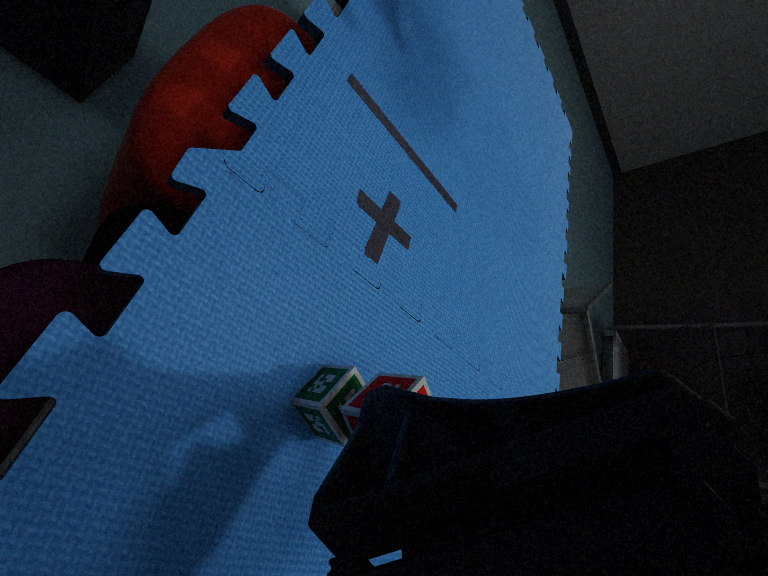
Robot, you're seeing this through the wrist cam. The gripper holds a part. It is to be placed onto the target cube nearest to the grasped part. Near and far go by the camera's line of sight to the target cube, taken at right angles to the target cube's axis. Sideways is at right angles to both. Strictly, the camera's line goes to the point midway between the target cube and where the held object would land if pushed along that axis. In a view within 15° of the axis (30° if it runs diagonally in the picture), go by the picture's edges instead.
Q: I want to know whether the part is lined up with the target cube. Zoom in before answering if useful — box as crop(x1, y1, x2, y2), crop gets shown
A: crop(270, 320, 430, 480)
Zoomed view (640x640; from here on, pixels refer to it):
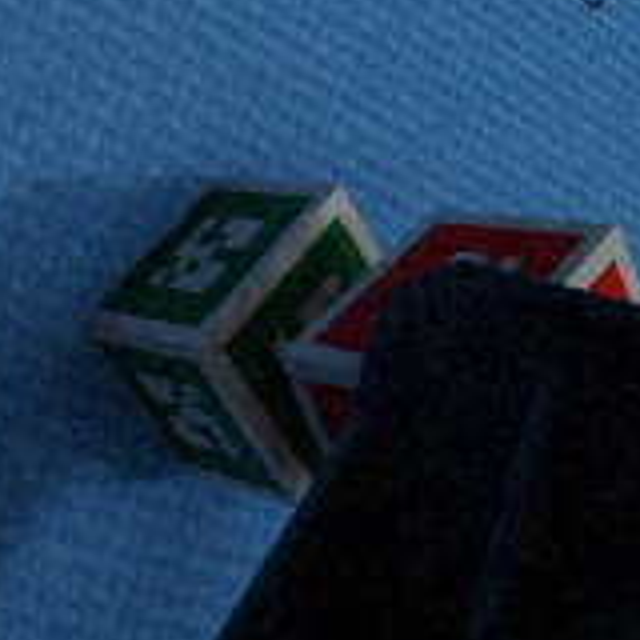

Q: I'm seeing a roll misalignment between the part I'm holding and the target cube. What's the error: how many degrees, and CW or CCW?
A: 9° CW

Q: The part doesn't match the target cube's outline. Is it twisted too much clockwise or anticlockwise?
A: clockwise

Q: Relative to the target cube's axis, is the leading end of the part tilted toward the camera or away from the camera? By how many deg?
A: toward, 1°

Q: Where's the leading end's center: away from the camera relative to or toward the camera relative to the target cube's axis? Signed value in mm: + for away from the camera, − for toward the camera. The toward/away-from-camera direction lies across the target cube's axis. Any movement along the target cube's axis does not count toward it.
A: -0.5
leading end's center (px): [404, 377]
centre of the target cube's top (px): [326, 344]
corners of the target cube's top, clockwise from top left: [340, 182], [437, 341], [310, 516], [195, 348]
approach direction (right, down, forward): [-0.72, 0.12, 0.69]
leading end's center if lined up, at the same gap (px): [409, 360]
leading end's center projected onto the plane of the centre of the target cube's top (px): [320, 360]
